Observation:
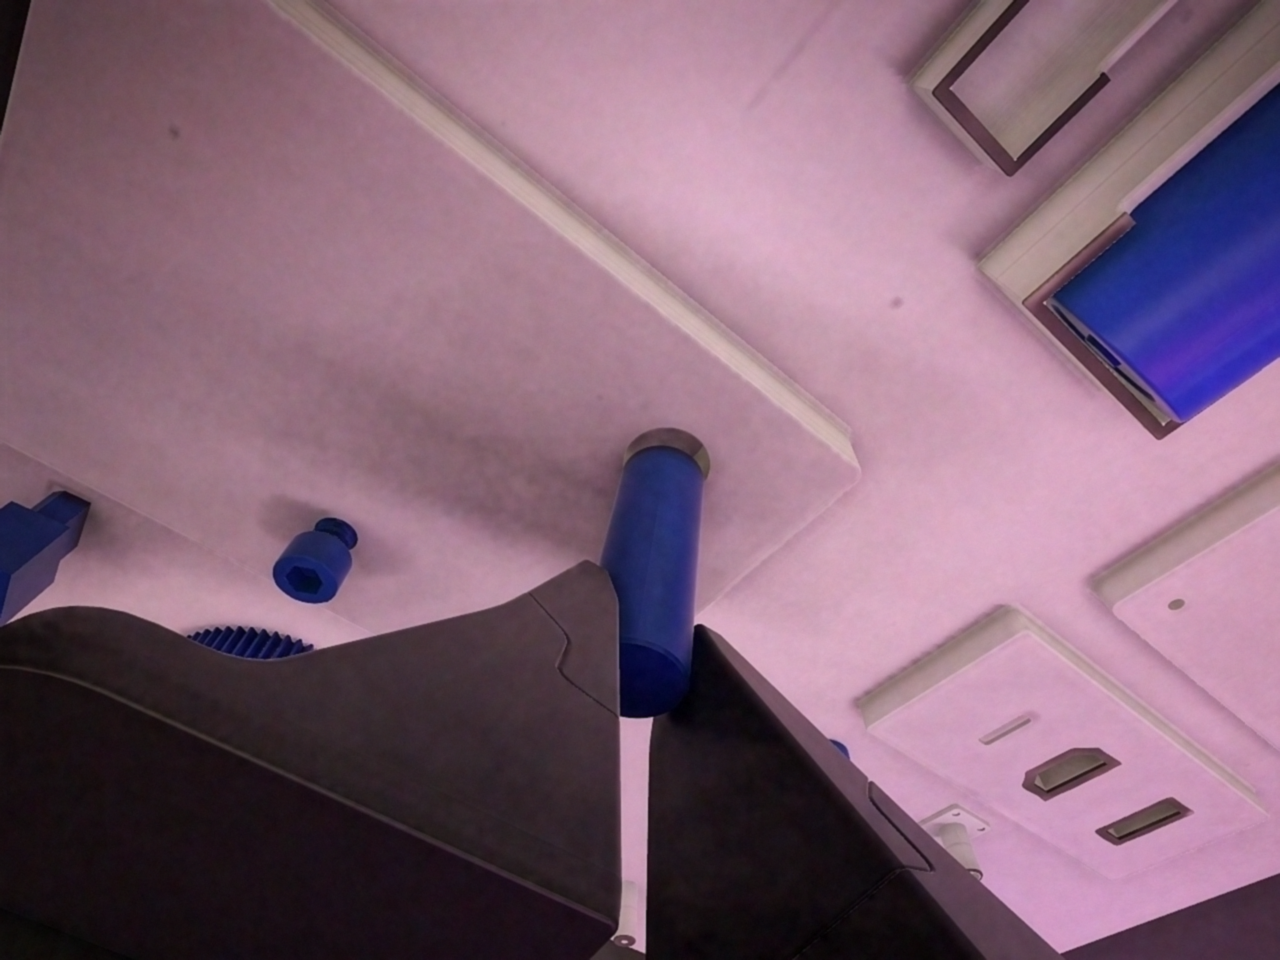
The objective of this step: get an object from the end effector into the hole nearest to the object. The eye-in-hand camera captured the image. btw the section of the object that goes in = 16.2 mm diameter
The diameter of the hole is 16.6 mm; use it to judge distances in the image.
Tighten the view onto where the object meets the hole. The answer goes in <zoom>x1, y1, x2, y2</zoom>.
<zoom>390, 410, 770, 790</zoom>
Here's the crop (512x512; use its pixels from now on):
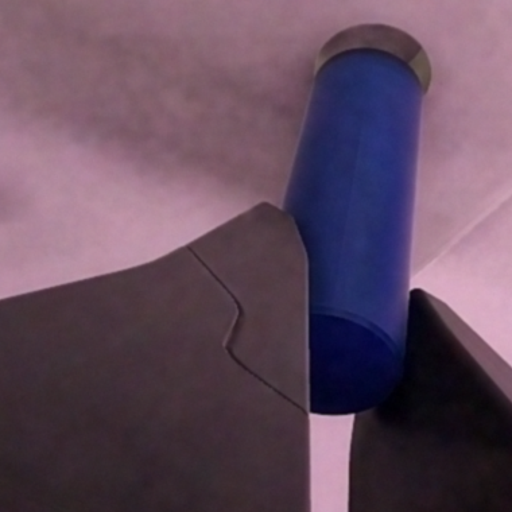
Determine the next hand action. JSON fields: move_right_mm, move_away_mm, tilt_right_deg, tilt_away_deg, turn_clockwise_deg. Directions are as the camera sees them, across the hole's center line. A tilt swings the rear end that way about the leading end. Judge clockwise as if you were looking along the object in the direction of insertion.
{"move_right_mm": 0.6, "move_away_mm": -1.8, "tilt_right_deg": 4, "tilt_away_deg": 0, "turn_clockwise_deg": 0}
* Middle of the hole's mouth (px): x=372, y=75
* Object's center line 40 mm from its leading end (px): x=335, y=296
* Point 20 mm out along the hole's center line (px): x=370, y=159
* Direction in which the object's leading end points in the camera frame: [0.12, -0.55, 0.82]
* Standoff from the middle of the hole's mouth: 2.3 mm
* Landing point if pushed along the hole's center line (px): x=367, y=85
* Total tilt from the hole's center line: 4°
